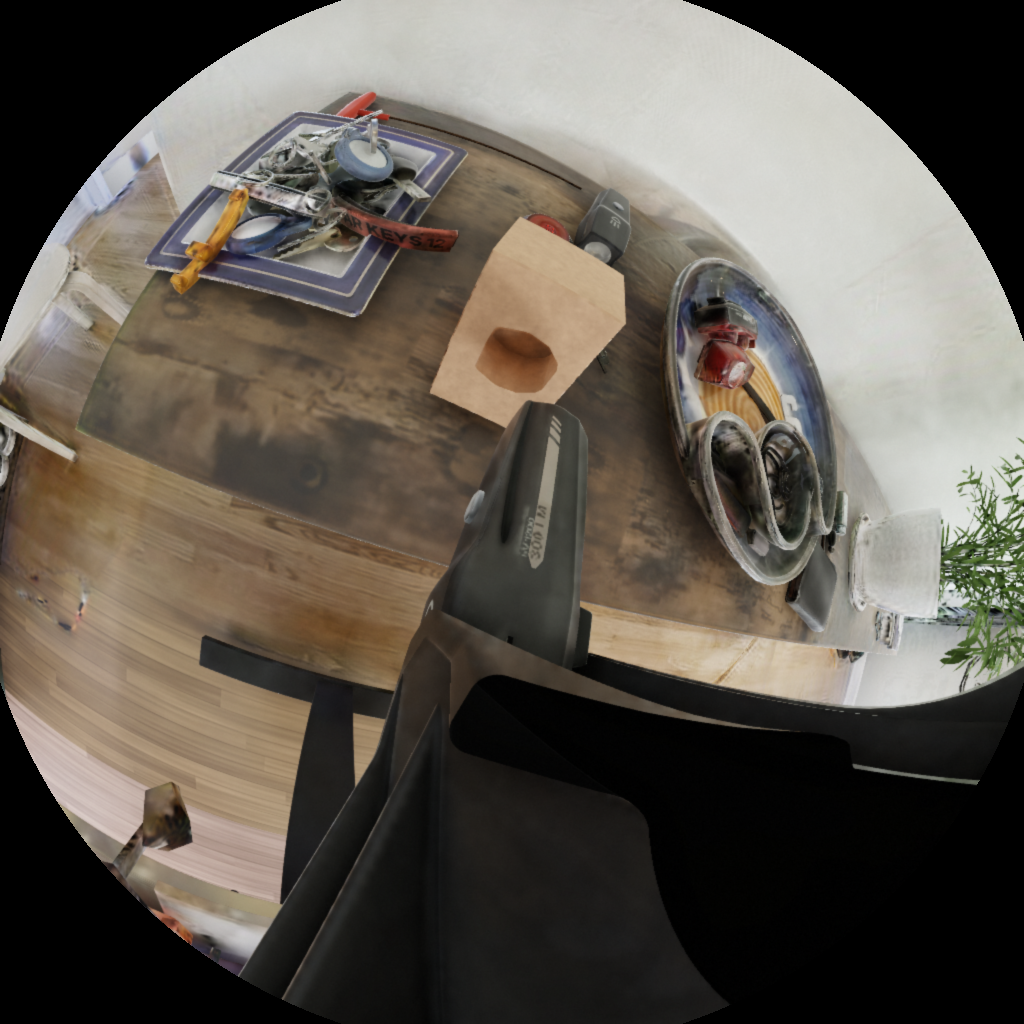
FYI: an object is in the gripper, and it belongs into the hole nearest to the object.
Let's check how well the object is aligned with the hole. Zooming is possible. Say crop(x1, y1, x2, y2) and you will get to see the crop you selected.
crop(310, 260, 770, 720)
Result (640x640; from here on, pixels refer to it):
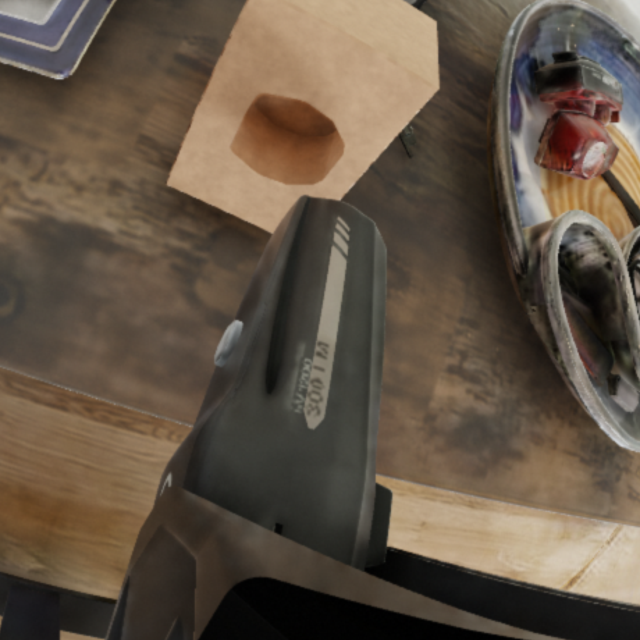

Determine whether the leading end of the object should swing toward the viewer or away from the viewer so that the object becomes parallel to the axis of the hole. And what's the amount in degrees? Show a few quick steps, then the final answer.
If it were straight, the object would be seen about 48° from end-on
It's seen about 42° from end-on
Its rear end leans 48 - 42 = 6° toward the viewer, so its leading end points away from the viewer
Answer: toward, 6°

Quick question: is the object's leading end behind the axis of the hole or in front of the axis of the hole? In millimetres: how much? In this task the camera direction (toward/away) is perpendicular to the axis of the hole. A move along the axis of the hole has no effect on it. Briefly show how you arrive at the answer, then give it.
Leading end at [324, 238], hole at [285, 142]
Gap along the axis ≈ 29.7 mm
Pushed straight in, it lands at [341, 163]
Its miss has a component of 4.6 px away from the viewer
Scale that way ≈ 2.71 px/mm
Offset = 4.6 / 2.71 = 1.7 mm
Answer: behind, 1.7 mm
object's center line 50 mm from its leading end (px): [287, 417]
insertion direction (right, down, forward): [0.21, -0.85, 0.48]
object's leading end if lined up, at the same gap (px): [259, 215]
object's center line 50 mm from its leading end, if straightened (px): [281, 428]
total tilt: 6°
